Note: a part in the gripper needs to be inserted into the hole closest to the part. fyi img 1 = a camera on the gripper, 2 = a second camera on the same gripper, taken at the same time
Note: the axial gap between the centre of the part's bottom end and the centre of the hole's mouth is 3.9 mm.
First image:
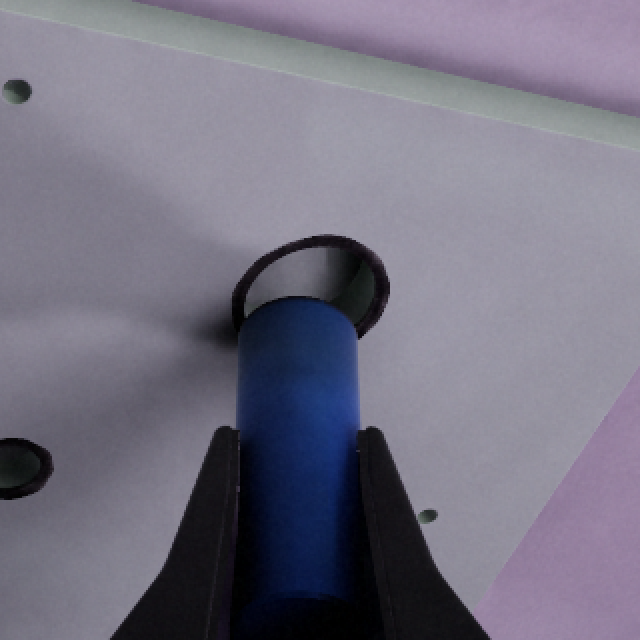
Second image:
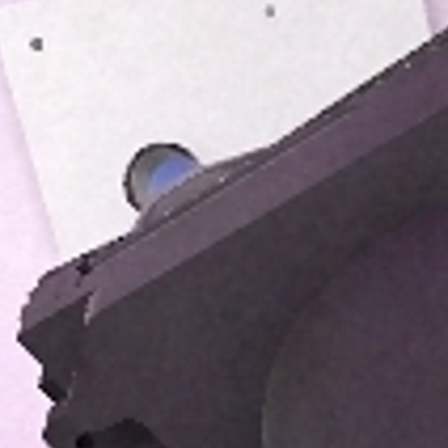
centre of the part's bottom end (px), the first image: (297, 338)
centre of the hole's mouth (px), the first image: (310, 299)
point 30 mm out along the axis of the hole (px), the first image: (364, 459)
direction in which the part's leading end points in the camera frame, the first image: [0.01, -0.73, 0.69]
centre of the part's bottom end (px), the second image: (178, 185)
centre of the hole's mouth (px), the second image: (163, 182)
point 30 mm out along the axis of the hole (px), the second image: (163, 199)
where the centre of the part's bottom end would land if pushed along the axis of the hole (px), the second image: (177, 183)
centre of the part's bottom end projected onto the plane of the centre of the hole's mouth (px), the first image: (291, 319)
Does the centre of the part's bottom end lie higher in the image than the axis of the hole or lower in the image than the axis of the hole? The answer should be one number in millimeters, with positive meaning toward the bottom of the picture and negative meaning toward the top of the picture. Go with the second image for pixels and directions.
0
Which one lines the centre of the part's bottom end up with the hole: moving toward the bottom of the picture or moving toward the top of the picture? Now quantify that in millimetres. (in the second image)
0 mm
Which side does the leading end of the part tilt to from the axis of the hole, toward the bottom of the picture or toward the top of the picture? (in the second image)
up
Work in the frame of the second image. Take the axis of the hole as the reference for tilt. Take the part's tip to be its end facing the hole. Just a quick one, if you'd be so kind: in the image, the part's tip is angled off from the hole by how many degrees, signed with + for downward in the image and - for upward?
-10°
